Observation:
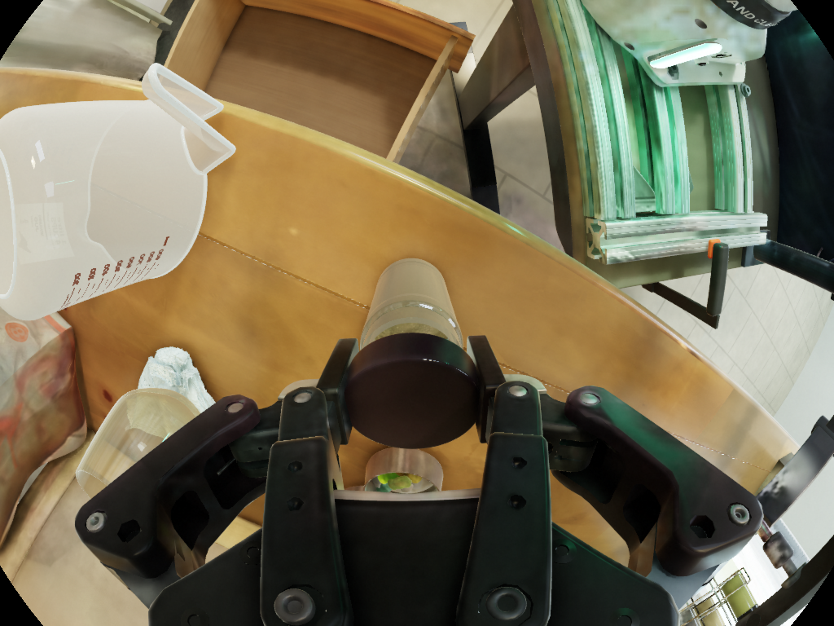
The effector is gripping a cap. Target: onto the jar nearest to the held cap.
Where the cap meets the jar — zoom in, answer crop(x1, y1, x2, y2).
crop(330, 240, 560, 470)
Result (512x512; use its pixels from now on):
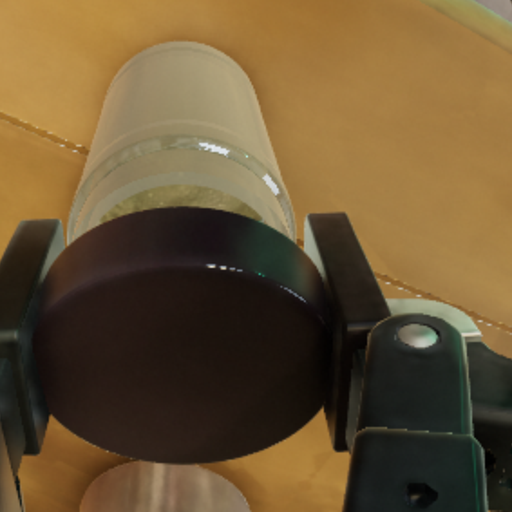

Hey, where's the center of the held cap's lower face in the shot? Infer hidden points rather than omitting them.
(183, 321)

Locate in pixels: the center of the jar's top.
(182, 278)

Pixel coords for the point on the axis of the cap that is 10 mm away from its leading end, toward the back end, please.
(183, 371)

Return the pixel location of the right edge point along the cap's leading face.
(327, 318)

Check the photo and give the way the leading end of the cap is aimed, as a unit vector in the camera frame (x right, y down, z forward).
[-0.01, -0.55, 0.83]

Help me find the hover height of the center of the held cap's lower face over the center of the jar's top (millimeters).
12.5 mm

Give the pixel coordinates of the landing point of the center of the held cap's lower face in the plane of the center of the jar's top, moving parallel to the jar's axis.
(183, 278)

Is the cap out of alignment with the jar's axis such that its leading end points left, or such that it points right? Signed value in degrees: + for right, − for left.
0.7

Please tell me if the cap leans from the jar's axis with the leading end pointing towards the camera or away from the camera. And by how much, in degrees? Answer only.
towards, 11.5°

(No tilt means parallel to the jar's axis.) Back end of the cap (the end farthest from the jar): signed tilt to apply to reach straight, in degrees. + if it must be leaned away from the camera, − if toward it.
-11.5°

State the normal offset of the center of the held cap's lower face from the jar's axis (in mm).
0.2 mm
